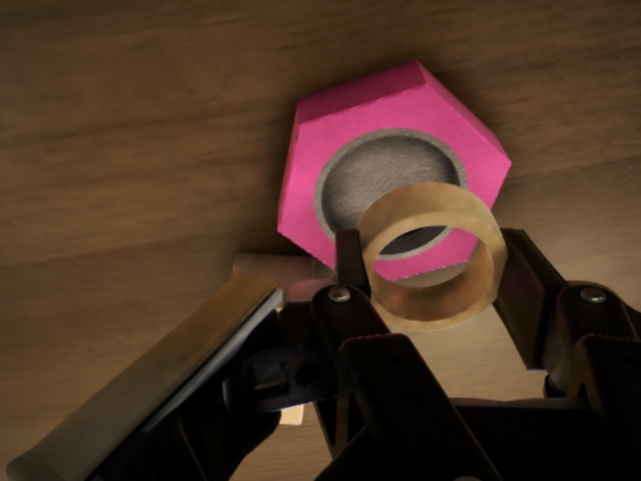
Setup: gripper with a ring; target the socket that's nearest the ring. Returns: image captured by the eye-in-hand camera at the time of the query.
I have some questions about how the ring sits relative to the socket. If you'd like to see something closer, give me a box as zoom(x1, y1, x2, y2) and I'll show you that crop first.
zoom(220, 0, 580, 360)
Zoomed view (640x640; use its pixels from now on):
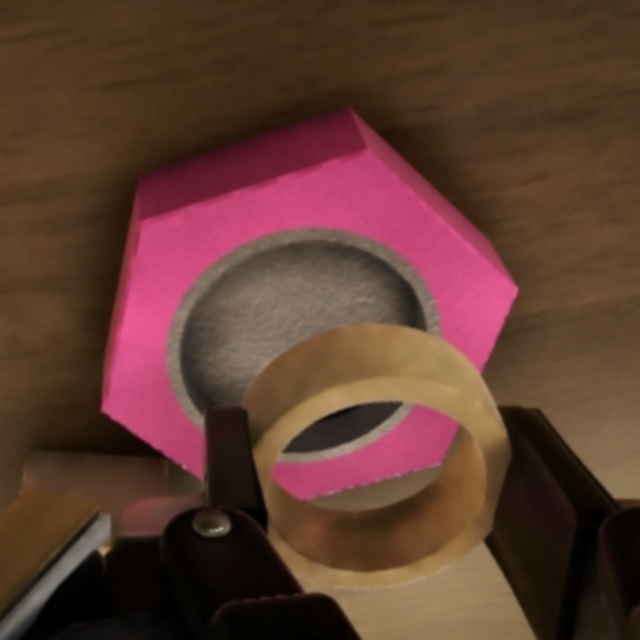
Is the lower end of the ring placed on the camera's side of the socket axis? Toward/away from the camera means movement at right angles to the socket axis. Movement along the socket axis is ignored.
No
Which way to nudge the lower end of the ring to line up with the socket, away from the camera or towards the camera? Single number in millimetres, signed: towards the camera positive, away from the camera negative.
+3.6
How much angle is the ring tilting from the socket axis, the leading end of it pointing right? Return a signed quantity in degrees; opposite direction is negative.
+1
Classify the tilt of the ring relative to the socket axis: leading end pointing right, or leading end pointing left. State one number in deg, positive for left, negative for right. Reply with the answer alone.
-1
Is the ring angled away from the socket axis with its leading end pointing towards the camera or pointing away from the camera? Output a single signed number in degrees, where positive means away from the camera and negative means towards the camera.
0
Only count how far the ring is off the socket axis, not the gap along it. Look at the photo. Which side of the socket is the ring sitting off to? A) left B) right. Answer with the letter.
B
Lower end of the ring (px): (360, 432)
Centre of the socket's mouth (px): (303, 354)
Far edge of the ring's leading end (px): (383, 524)
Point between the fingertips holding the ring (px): (362, 459)
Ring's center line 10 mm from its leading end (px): (370, 471)
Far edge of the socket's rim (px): (328, 449)
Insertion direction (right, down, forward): [-0.02, -0.58, 0.81]
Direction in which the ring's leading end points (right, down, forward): [-0.01, -0.59, 0.81]
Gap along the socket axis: 21.0 mm
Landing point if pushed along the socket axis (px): (341, 362)
